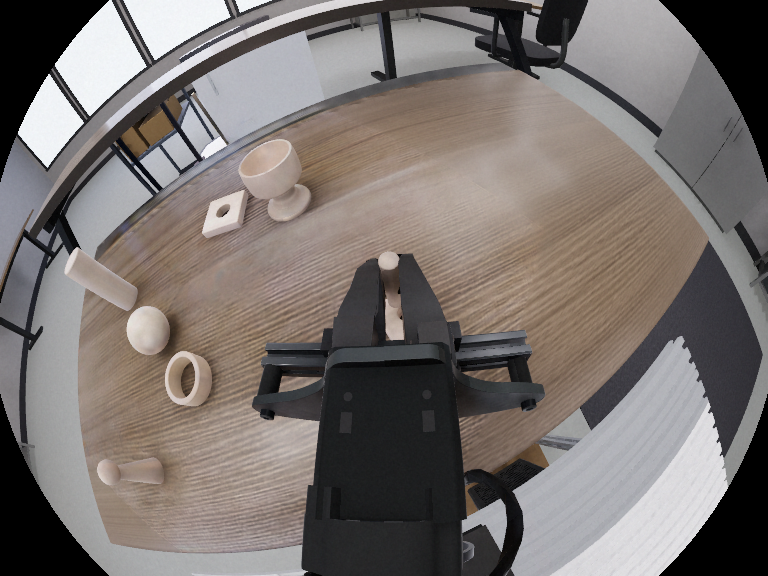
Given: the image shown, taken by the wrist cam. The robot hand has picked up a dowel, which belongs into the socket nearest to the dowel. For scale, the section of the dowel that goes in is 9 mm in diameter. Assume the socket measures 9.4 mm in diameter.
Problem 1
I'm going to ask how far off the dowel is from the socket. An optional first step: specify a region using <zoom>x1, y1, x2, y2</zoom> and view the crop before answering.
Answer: <zoom>350, 260, 450, 360</zoom>
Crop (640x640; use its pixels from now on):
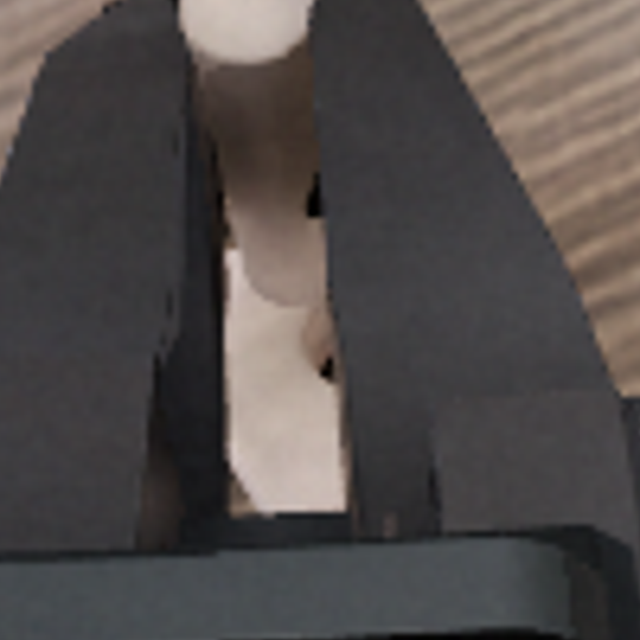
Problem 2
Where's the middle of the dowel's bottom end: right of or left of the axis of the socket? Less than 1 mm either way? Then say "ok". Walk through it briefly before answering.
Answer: Leading end at (292, 261), socket at (357, 336)
Gap along the axis ≈ 3.9 mm
Pushed straight in, it lands at (295, 277)
Its miss has a component of 52.2 px left
Scale that way ≈ 10.95 px/mm
Offset = 52.2 / 10.95 = 4.8 mm
So: Left
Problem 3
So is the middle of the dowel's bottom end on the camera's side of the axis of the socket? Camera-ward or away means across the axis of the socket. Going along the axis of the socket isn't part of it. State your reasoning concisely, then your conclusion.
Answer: Leading end at (292, 261), socket at (357, 336)
Gap along the axis ≈ 3.9 mm
Pushed straight in, it lands at (295, 277)
Its miss has a component of 68.4 px away from the camera
Scale that way ≈ 10.22 px/mm
Offset = 68.4 / 10.22 = 6.7 mm
So: No
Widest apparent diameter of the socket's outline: 110 px
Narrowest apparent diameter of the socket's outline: 103 px
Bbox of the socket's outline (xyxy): [303, 285, 412, 388]
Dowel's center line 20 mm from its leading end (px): (275, 174)
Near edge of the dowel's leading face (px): (299, 307)
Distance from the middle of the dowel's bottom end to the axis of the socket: 8.2 mm
